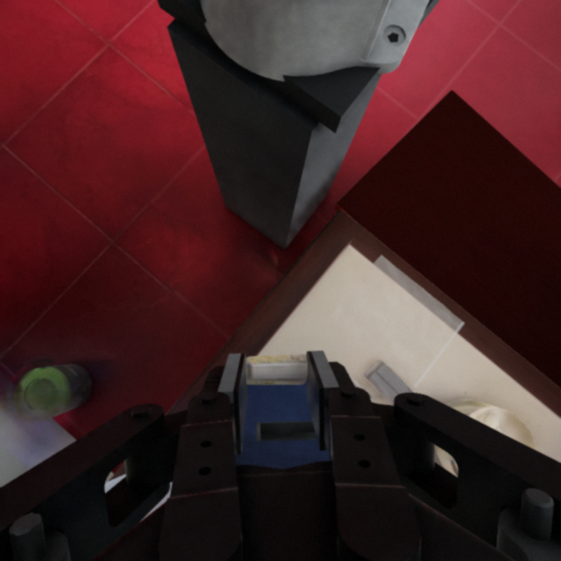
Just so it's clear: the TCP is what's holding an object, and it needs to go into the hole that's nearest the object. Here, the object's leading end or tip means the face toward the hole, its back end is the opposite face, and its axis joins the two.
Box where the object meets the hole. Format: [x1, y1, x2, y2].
[150, 310, 360, 520]
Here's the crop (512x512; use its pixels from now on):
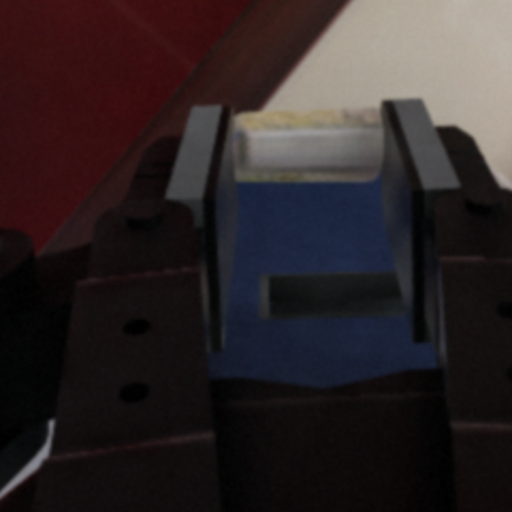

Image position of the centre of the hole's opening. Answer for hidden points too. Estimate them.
[347, 294]

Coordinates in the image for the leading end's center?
[306, 174]

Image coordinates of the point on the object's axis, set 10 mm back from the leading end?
[306, 126]

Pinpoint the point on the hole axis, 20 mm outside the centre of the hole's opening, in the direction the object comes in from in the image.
[348, 210]

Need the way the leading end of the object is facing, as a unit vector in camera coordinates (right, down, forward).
[0.00, 0.91, 0.41]

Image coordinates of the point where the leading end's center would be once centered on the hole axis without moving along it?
[350, 145]

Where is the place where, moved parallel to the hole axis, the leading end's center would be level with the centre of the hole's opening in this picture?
[306, 327]

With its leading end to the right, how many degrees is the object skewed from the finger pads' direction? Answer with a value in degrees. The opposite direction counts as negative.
-1.3

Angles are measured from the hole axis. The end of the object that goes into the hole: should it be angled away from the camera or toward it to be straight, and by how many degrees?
Toward the camera, 2.2°

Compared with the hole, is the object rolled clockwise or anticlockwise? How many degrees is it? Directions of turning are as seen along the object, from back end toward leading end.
1.6° anticlockwise

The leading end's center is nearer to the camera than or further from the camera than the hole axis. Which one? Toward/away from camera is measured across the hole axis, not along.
nearer
